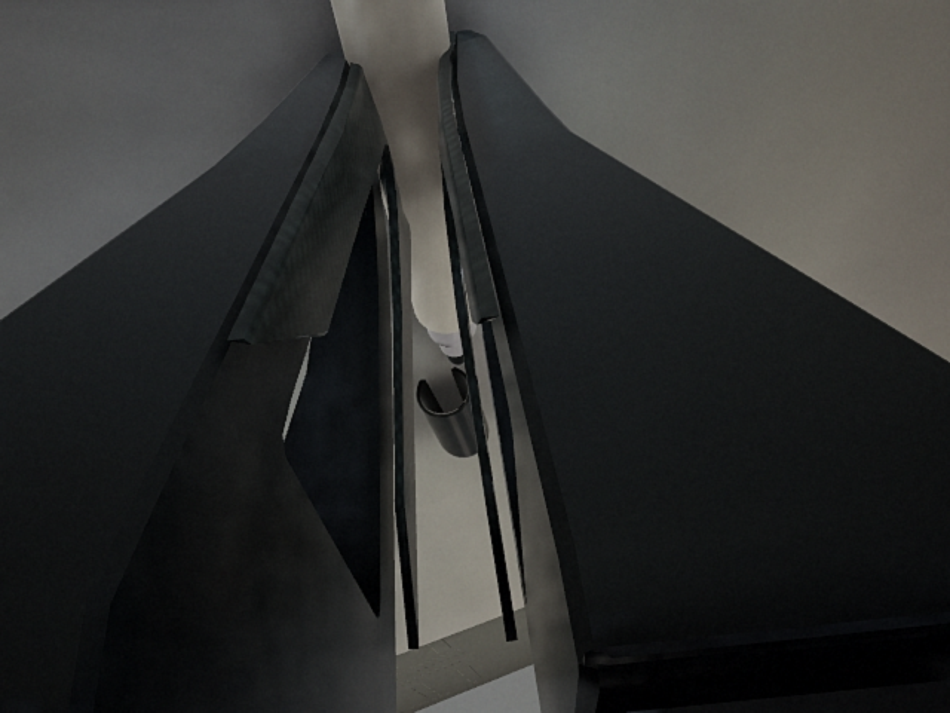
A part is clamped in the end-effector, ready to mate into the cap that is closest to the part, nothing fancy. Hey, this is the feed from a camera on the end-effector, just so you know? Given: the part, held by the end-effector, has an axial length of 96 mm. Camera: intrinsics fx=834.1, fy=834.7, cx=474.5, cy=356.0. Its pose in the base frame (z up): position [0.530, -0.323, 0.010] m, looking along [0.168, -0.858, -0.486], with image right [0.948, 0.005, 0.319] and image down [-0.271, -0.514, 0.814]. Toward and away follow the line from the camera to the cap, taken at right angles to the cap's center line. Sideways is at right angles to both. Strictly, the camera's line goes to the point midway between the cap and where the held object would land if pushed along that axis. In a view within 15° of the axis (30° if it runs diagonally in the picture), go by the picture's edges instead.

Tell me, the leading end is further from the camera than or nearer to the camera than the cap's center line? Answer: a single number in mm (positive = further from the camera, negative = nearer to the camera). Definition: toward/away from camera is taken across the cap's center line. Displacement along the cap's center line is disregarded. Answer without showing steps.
2
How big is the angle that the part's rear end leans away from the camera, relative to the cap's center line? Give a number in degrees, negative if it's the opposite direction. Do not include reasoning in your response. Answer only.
-2
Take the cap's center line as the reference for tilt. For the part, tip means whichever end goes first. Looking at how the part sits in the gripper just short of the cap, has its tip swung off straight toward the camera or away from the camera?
Its tip has swung 2° away from the camera.
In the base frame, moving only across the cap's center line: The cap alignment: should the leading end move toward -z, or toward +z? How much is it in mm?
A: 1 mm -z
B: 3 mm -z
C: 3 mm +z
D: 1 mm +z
C
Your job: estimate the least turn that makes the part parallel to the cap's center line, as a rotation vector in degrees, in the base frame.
[-2, 0, 5]
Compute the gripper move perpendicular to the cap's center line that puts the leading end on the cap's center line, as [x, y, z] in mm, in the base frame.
[-4.4, -0.8, 2.5]
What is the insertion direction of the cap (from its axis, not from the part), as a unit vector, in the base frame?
[0.18, -0.98, 0.00]
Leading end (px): (459, 362)
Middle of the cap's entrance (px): (443, 390)
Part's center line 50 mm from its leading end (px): (424, 184)
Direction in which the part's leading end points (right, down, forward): [0.07, 0.46, 0.88]
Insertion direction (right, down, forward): [0.17, 0.46, 0.87]
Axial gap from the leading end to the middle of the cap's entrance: 3 mm
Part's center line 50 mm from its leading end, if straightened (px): (387, 186)
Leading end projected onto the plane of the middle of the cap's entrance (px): (462, 369)
